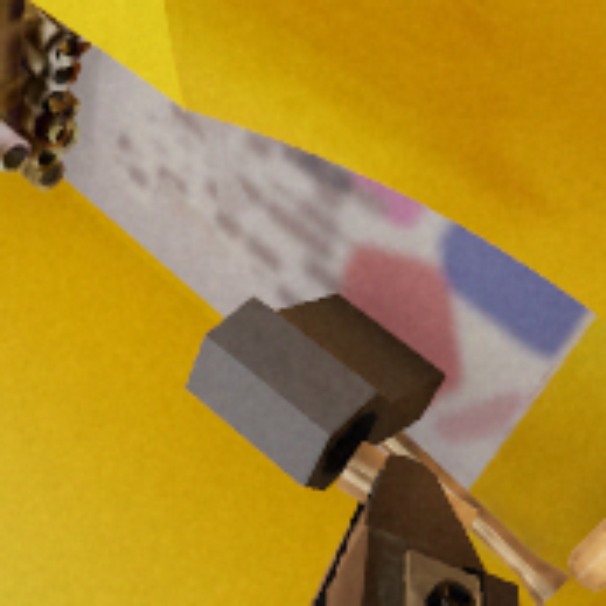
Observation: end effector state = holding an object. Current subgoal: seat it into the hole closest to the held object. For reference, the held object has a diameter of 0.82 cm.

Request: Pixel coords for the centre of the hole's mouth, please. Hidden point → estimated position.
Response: [350, 443]

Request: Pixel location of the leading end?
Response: [350, 463]

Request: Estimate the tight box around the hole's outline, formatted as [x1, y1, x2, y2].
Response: [322, 411, 377, 475]

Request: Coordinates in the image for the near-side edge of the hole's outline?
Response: [341, 435]

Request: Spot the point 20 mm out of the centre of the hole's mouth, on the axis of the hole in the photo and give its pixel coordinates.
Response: [451, 527]

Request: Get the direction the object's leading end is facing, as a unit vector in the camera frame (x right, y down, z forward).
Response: [-0.85, -0.53, 0.05]

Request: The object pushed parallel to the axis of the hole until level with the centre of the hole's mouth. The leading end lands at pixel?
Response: [345, 459]

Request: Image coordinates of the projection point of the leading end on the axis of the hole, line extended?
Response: [355, 448]

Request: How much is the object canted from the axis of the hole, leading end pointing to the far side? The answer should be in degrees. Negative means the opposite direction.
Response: -12.1

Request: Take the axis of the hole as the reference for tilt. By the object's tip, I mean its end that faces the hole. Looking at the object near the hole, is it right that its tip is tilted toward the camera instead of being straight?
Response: Yes

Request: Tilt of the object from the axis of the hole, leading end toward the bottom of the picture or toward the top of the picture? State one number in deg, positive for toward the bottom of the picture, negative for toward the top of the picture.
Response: 7.7

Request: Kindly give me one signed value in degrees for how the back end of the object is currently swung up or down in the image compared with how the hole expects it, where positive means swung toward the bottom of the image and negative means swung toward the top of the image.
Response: -7.7°

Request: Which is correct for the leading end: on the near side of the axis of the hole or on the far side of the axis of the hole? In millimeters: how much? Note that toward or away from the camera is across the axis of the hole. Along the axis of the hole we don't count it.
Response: Far side, 3.4 mm
